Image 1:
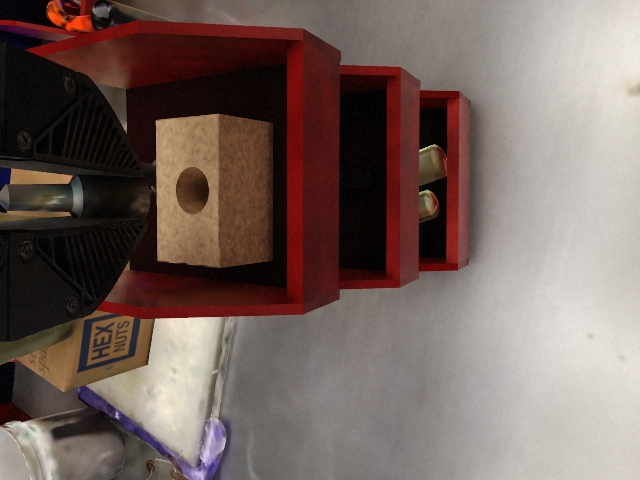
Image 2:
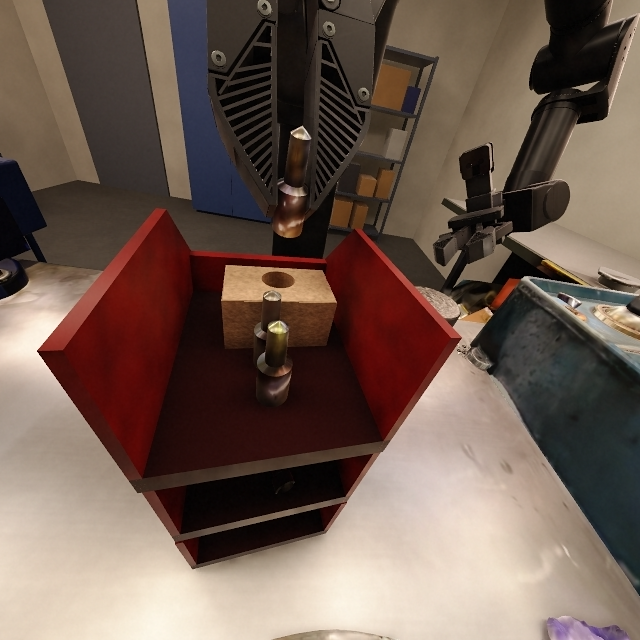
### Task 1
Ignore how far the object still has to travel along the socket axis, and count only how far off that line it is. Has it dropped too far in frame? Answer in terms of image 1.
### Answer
Yes
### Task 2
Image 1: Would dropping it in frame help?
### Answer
No
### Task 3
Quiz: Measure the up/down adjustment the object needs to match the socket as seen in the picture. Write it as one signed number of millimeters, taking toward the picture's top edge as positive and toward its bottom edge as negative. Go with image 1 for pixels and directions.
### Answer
+2.8 mm
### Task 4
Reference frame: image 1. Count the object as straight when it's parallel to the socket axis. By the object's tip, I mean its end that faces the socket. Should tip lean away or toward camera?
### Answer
away
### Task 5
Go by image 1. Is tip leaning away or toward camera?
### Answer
toward
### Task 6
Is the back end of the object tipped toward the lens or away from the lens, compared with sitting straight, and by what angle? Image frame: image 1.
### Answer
Away from the lens, 16°
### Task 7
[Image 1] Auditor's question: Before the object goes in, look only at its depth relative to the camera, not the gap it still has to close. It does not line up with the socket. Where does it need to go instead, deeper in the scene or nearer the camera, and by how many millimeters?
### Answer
Deeper in the scene, 4.4 mm
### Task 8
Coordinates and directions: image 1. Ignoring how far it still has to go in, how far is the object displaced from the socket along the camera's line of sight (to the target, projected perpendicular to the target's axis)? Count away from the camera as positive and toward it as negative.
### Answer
-4.4 mm
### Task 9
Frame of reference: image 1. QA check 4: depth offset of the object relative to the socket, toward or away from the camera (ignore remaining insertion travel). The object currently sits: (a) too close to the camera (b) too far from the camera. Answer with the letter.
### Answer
a
